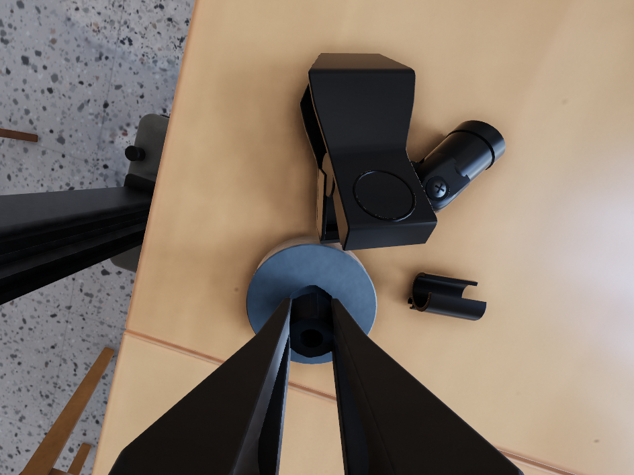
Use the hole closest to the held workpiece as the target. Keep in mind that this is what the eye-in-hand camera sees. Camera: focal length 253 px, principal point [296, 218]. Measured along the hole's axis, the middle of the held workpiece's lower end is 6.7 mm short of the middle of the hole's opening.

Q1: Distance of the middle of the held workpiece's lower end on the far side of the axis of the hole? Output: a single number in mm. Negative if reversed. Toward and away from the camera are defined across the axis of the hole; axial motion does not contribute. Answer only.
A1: -1.9
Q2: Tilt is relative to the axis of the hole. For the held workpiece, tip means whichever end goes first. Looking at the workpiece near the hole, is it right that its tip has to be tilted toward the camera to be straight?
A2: No
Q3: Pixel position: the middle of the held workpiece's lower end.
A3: [311, 311]
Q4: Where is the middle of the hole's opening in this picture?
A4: [310, 307]
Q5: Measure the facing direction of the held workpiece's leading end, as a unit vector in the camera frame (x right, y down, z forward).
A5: [0.05, -0.34, 0.94]
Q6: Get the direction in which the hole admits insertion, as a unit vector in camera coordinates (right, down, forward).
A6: [0.04, -0.17, 0.98]
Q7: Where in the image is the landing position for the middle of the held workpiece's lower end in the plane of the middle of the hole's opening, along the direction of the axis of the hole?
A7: [311, 303]
